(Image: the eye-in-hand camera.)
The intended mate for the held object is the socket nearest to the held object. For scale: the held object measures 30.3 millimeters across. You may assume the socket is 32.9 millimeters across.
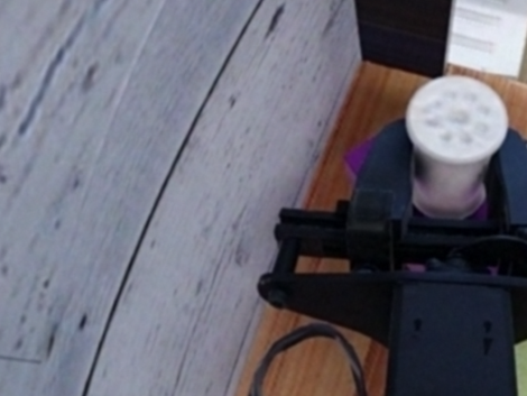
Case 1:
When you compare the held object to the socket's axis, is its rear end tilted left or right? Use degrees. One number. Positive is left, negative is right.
2
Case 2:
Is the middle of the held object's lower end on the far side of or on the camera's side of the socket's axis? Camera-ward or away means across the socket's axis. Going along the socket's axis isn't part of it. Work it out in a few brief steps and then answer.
Lower end at (447, 184), socket at (447, 181)
Gap along the axis ≈ 2.9 mm
Pushed straight in, it lands at (446, 187)
Its miss has a component of 5.6 px towards the camera
Scale that way ≈ 2.43 px/mm
Offset = 5.6 / 2.43 = 2.3 mm
=> camera's side
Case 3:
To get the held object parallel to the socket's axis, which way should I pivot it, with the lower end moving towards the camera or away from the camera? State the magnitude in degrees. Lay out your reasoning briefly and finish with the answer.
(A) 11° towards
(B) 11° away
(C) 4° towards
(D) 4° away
Lower end at (447, 184)
50 mm back along its center line: (457, 117)
If it were straight, that would be at (459, 127)
The difference has a component of 9.9 px away from the camera
At about 3.05 px/mm, that's 9.9 / 3.05 = 3.2 mm
Its rear end leans asin(3.2 / 50) = 4° that way, so its lower end points towards the camera
=> D
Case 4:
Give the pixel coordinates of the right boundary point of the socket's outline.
(489, 190)
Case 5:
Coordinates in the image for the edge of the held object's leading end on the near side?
(439, 221)
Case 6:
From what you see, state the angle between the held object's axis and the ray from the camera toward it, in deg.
24°
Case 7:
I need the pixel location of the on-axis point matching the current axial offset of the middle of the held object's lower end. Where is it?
(448, 178)
